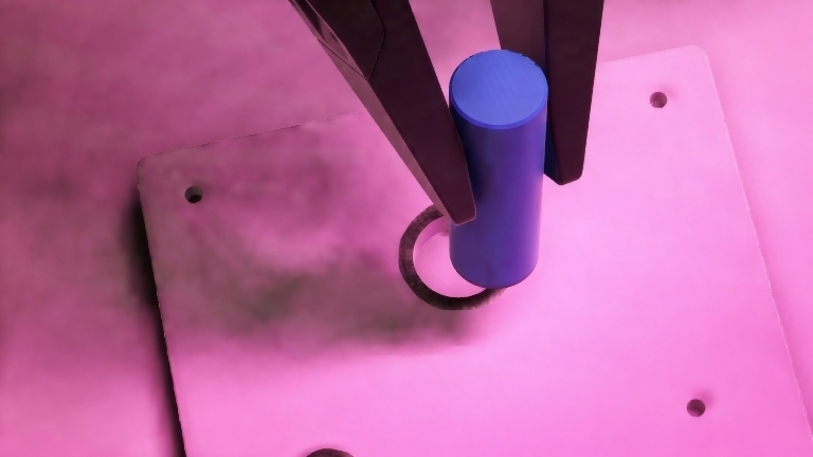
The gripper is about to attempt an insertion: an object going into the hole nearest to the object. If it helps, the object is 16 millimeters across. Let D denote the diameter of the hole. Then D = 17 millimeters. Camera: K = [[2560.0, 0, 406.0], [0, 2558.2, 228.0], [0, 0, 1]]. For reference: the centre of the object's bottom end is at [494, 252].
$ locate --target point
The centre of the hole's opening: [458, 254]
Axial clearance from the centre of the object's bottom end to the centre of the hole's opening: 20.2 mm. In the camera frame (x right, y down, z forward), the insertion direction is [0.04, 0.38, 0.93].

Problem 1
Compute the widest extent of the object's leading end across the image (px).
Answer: 90
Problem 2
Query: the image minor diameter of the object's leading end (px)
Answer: 75
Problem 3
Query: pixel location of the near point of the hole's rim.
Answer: [460, 297]
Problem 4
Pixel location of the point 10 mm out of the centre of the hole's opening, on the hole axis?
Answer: [457, 234]
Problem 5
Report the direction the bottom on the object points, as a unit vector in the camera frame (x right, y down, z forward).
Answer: [0.02, 0.55, 0.84]
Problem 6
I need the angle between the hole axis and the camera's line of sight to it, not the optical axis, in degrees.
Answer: 21
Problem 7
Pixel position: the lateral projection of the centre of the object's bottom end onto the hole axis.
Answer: [456, 213]
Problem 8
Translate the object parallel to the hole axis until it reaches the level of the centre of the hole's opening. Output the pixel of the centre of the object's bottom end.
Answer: [495, 292]
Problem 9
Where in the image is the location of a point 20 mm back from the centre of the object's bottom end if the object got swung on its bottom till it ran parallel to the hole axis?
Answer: [493, 209]
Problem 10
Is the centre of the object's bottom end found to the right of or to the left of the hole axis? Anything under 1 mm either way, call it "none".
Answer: Right
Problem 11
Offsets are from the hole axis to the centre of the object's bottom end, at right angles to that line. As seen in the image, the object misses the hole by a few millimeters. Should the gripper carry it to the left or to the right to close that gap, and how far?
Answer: To the left, 6.5 mm
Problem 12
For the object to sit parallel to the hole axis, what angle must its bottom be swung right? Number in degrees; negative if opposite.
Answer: 2
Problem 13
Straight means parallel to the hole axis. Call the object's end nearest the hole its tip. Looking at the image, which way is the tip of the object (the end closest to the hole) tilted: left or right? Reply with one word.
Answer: left
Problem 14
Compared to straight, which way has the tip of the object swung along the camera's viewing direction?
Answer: Toward the camera
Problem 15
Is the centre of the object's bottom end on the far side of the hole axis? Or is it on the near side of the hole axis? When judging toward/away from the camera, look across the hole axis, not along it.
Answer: Near side
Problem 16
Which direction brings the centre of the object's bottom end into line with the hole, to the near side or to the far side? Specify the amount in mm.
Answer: 7.9 mm to the far side
